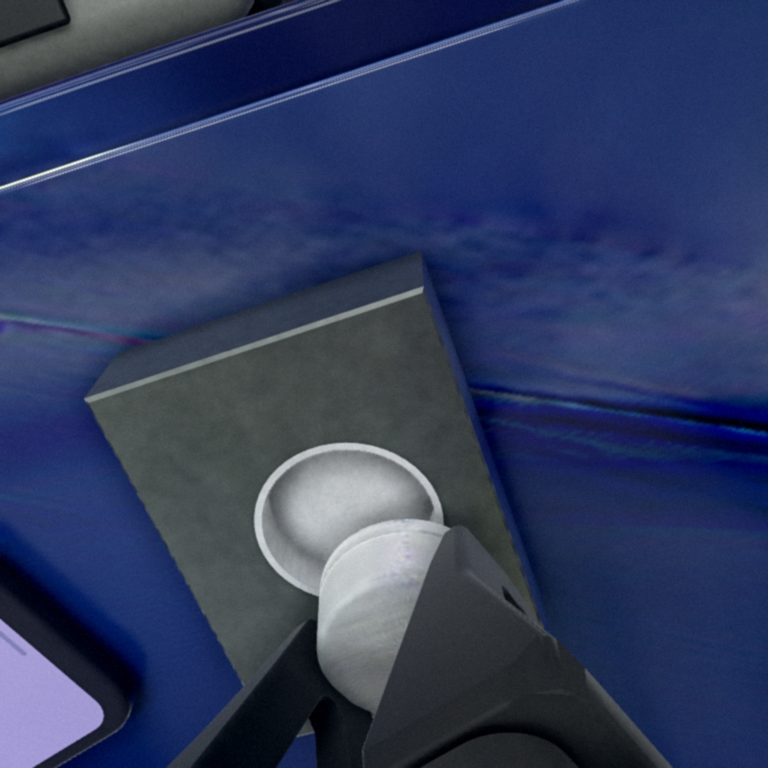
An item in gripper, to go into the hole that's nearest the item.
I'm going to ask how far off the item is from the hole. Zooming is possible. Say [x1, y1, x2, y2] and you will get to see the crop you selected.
[160, 280, 580, 700]
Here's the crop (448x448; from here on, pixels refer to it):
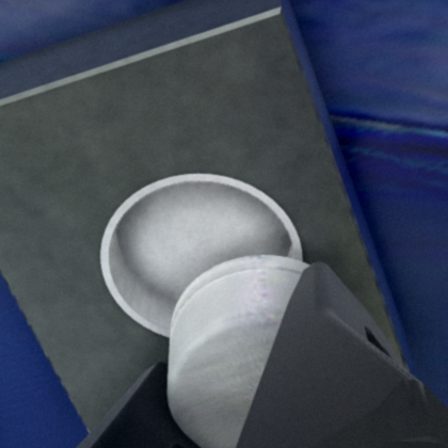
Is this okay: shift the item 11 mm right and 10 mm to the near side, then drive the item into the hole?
Not yet. That move goes the wrong way. Move the item 11 mm left and 10 mm to the near side. Then slide it straight in.
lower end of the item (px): (262, 331)
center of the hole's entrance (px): (201, 262)
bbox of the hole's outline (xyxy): [108, 181, 294, 336]
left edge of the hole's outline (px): (108, 258)
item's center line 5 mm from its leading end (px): (263, 350)
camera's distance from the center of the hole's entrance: 16.0 cm
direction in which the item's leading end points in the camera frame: [-0.01, -0.43, 0.90]
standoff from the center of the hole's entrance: 5 mm
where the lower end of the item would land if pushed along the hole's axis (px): (261, 313)
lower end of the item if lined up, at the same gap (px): (199, 279)
